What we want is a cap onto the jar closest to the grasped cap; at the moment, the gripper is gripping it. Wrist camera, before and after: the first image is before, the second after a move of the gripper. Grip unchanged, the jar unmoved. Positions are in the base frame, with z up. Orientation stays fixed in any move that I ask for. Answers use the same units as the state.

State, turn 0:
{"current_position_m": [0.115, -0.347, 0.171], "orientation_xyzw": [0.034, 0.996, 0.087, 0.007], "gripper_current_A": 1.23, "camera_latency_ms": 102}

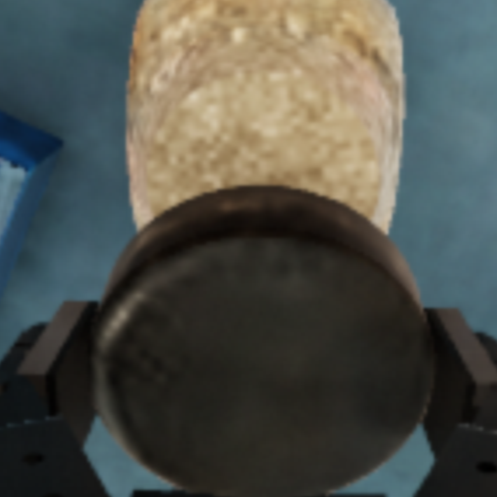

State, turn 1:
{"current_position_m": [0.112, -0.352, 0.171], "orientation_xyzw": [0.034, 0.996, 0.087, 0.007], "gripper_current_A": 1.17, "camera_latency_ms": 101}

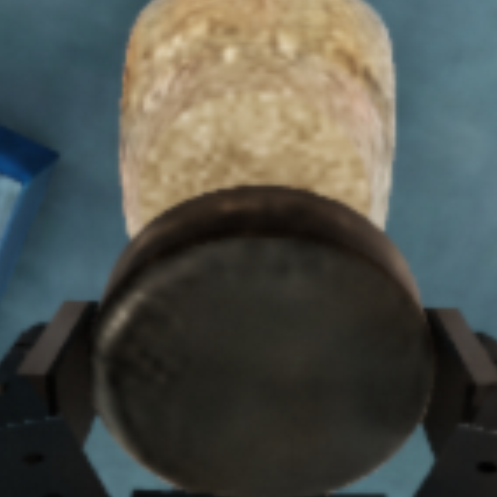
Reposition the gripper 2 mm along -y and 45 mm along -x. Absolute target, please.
[0.067, -0.354, 0.171]
